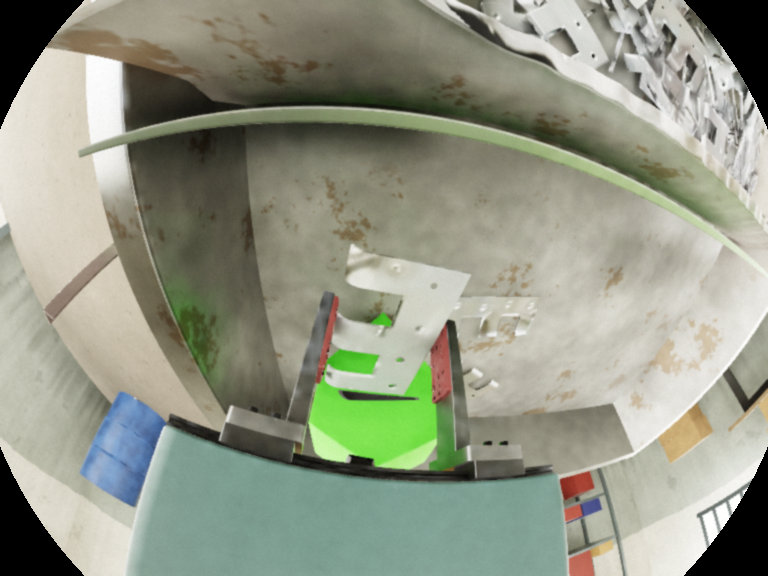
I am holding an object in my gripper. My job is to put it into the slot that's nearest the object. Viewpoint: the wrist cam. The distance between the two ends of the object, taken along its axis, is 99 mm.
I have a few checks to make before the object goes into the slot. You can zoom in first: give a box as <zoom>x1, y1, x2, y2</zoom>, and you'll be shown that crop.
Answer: <zoom>190, 230, 480, 520</zoom>
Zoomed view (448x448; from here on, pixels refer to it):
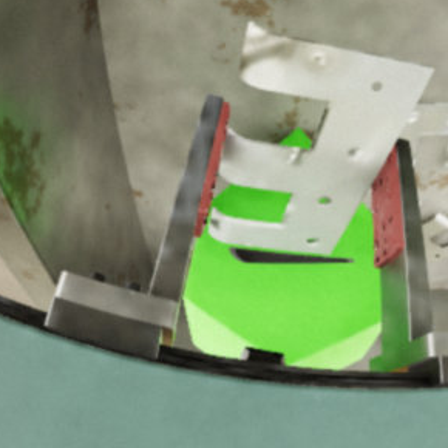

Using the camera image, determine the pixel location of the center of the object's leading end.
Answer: (269,246)

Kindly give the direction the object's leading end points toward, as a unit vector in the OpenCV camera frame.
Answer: [-0.25, 0.76, 0.60]

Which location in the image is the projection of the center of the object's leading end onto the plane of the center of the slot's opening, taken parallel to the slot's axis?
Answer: (265,276)

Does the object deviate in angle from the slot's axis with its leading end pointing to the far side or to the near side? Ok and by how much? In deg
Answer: 2° to the far side

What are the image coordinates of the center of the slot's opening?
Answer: (291,260)

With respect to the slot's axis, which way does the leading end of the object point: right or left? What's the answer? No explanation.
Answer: left

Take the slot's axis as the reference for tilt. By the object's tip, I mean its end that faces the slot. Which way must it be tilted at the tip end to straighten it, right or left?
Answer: right

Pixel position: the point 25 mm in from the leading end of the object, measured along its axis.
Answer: (282,213)

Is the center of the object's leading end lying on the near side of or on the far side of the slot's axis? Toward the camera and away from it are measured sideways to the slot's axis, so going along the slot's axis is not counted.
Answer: near side

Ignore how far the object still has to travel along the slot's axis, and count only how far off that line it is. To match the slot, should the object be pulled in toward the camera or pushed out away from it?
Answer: Pushed out

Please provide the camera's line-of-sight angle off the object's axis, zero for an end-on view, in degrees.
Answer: 32

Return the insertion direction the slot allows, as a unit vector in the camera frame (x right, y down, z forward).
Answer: [-0.12, 0.80, 0.58]

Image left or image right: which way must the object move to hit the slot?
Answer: Image right

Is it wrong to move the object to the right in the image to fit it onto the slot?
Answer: No
